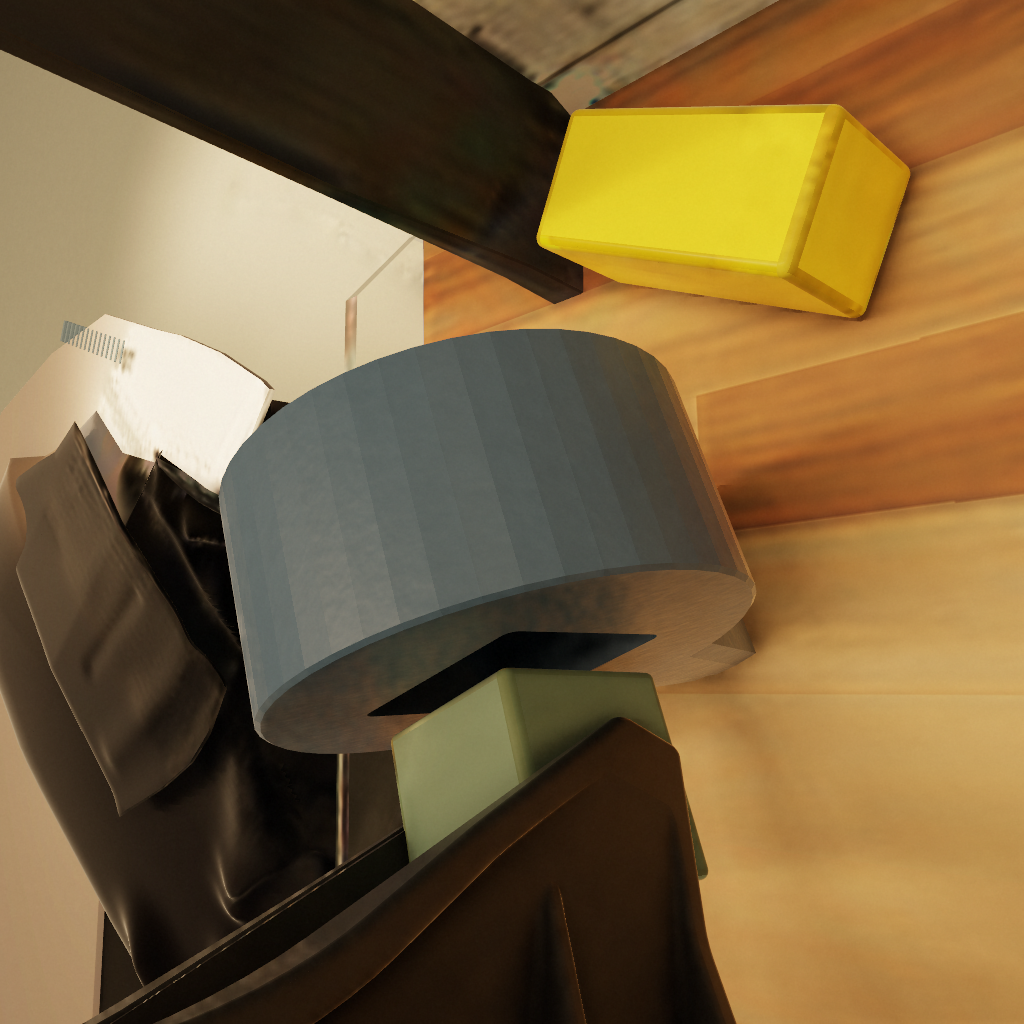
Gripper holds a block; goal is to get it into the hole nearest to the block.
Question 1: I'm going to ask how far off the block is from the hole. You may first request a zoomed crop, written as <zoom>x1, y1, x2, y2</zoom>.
<zoom>360, 420, 910, 970</zoom>
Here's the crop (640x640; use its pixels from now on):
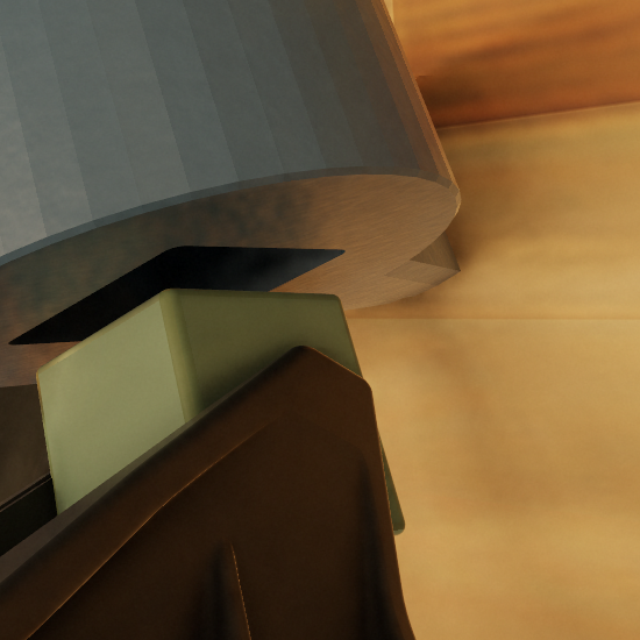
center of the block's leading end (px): (185, 330)
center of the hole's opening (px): (178, 297)
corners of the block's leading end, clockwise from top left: (28, 369), (165, 284), (344, 290), (201, 364)
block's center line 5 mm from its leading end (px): (194, 367)
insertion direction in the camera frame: [-0.26, -0.88, 0.39]
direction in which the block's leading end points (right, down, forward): [-0.21, -0.87, 0.44]
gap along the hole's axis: 3.9 mm
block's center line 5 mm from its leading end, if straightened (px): (196, 367)
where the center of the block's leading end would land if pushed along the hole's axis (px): (177, 301)
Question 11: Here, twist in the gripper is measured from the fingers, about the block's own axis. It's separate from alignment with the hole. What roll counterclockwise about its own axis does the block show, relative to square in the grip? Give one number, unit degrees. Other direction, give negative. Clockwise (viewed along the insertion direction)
4
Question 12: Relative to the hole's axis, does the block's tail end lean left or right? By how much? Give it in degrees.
3 degrees left
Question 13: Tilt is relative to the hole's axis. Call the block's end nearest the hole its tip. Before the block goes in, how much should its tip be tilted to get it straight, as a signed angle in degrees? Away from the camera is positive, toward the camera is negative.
-3°
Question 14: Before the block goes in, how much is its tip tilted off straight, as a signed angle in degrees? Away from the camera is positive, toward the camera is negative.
+3°
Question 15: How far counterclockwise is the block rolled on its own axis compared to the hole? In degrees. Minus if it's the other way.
5
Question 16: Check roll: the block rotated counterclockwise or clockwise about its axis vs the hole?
counterclockwise
